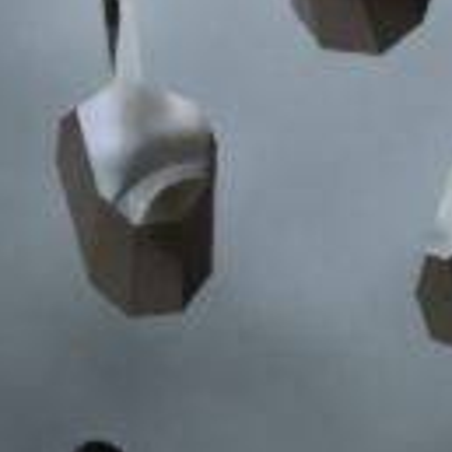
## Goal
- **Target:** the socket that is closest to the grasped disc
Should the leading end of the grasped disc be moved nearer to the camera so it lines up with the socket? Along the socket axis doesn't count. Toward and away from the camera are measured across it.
no
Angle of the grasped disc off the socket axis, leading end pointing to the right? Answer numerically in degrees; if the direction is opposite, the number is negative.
0
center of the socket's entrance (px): [202, 266]
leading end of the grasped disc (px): [200, 232]
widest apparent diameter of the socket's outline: 230 px
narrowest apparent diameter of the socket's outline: 210 px
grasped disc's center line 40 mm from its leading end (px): [206, 424]
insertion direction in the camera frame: [-0.03, -0.31, 0.95]
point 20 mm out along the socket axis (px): [204, 349]
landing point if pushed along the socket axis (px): [200, 223]
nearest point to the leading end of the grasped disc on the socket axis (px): [202, 276]
